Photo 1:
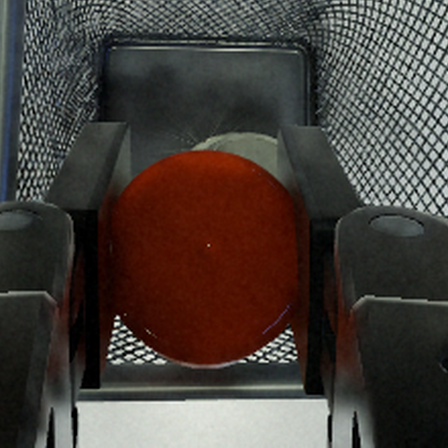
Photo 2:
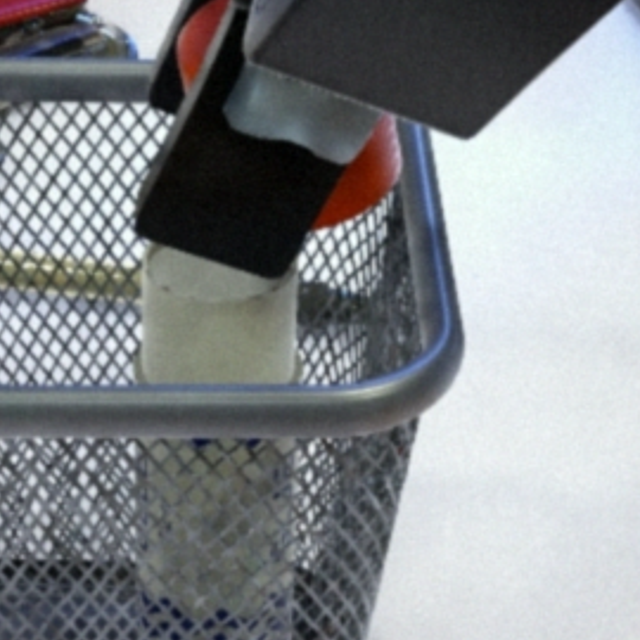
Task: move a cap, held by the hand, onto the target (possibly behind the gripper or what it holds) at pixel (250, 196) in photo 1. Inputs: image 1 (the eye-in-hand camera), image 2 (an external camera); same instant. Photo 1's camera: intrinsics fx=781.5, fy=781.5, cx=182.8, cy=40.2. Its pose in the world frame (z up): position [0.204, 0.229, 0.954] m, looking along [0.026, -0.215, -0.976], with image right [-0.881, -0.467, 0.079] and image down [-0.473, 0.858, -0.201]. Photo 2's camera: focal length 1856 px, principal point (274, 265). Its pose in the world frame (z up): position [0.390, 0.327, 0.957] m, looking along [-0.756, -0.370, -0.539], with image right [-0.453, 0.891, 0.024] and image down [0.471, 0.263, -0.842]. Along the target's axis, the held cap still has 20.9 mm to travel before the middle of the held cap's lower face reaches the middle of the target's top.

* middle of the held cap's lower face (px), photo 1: (204, 273)
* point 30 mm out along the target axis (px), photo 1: (283, 195)
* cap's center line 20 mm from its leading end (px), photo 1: (205, 254)
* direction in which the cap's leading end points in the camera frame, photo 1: [0.02, 0.39, 0.92]
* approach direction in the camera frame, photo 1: [-0.08, 0.20, 0.98]
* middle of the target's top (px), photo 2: (220, 258)
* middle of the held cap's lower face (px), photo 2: (304, 174)
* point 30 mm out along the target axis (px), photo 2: (221, 79)
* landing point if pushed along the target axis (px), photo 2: (300, 300)
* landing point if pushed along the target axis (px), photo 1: (192, 262)
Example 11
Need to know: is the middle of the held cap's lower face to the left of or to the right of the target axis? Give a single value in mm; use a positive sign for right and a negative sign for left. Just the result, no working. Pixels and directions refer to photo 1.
-11
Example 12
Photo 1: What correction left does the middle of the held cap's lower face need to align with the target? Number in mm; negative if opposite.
-11
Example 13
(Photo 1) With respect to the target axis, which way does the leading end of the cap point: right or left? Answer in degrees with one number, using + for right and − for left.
+5
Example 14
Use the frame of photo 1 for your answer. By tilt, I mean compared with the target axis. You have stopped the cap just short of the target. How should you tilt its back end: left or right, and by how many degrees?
Right, 5°
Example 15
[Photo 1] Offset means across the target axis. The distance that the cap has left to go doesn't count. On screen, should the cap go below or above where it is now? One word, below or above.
above
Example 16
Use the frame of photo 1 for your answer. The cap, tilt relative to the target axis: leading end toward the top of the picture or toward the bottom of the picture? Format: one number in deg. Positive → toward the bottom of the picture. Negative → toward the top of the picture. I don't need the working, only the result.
+12
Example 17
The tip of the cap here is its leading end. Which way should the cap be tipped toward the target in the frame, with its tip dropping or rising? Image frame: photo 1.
rising
